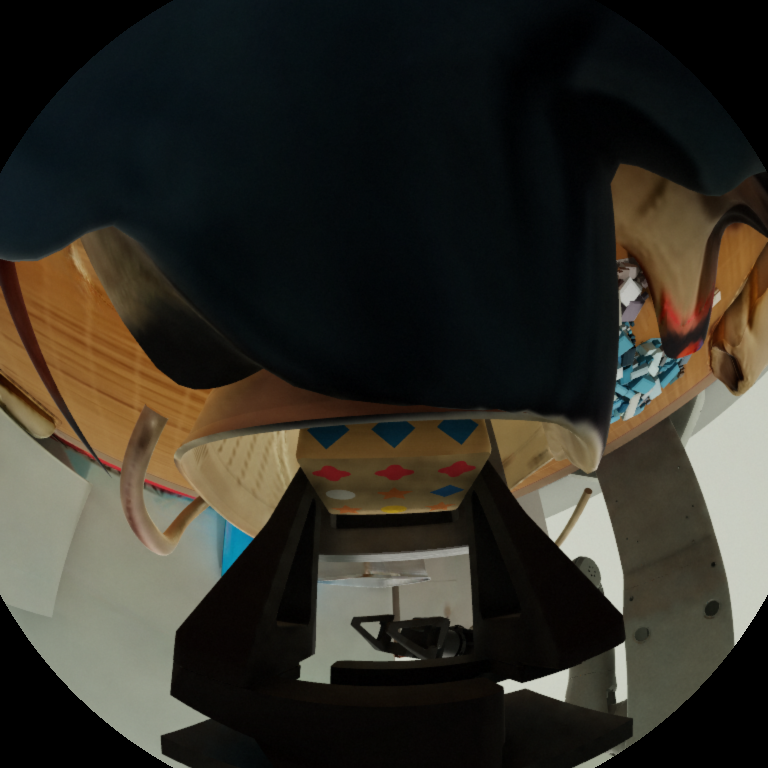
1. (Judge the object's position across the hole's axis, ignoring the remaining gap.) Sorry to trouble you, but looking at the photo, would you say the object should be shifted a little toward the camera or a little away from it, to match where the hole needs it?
toward
